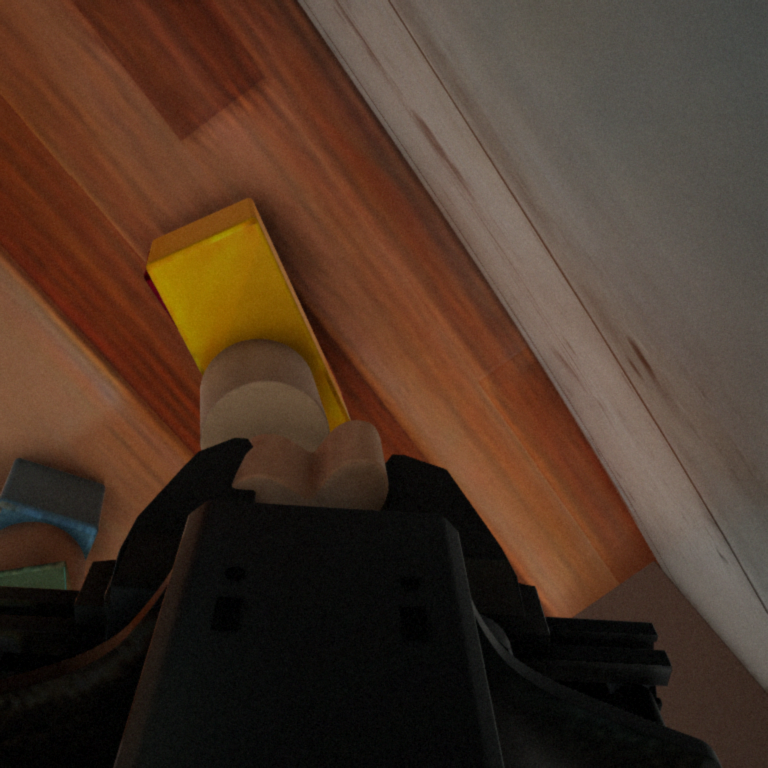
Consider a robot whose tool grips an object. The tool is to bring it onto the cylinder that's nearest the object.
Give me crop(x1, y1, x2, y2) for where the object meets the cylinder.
crop(130, 270, 460, 600)
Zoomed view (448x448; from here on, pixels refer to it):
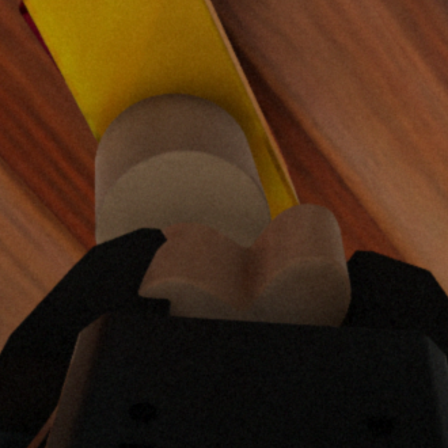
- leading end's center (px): (258, 302)
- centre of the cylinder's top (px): (184, 232)
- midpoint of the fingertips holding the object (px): (259, 312)
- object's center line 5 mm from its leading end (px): (258, 314)
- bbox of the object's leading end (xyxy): [148, 196, 364, 404]
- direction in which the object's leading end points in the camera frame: [-0.05, -0.21, 0.98]
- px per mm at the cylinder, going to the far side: 5.6
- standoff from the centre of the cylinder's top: 30.6 mm
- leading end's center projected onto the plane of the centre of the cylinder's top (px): (235, 213)

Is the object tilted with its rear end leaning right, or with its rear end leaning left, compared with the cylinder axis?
left

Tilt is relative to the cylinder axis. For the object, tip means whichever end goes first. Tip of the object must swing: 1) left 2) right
1

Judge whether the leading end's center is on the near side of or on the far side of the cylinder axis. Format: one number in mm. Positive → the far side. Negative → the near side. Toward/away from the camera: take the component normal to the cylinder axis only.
-1.3

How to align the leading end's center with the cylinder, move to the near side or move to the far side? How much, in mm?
far side, 1.3 mm

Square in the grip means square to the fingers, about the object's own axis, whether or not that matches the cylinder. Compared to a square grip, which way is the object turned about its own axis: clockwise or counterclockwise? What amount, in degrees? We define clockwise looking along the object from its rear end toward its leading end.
counterclockwise, 14 deg

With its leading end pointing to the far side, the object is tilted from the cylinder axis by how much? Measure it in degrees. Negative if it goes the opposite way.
10
